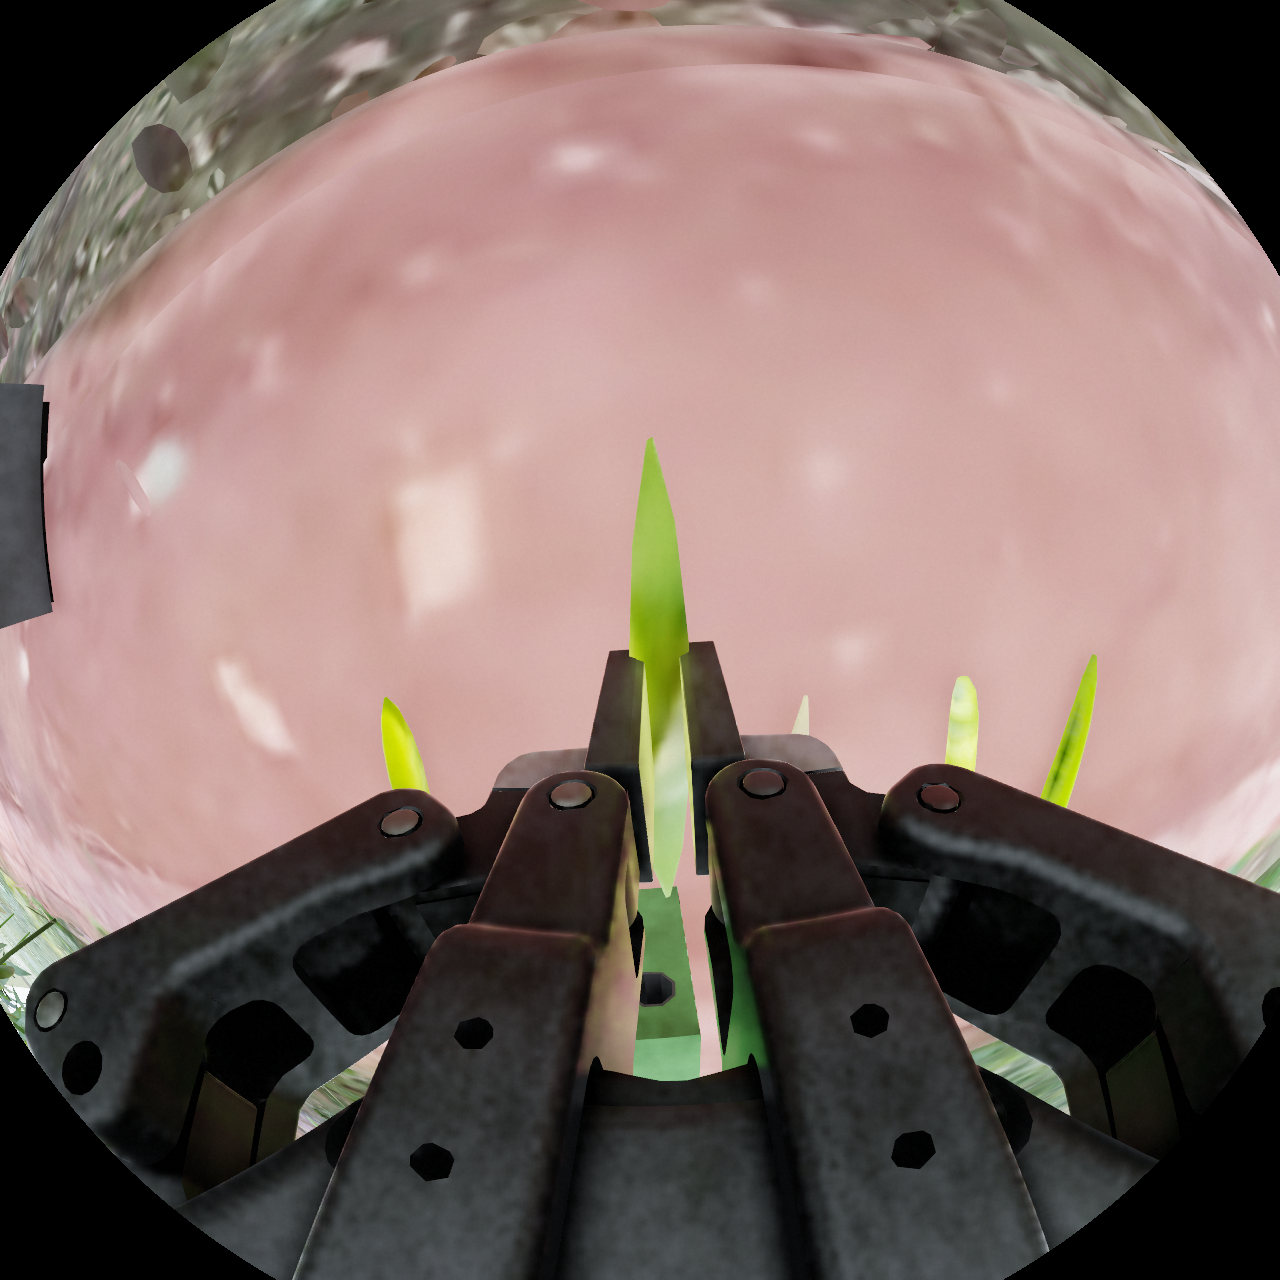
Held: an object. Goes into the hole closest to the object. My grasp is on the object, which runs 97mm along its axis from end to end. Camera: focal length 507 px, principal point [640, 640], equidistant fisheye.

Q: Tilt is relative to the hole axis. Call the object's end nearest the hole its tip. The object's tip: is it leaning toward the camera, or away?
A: away
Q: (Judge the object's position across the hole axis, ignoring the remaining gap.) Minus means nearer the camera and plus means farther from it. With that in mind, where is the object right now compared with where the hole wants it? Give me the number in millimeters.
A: +1.0 mm
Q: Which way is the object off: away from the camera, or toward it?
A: away
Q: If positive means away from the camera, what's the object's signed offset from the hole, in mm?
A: +1.0 mm
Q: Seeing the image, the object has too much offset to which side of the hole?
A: The right
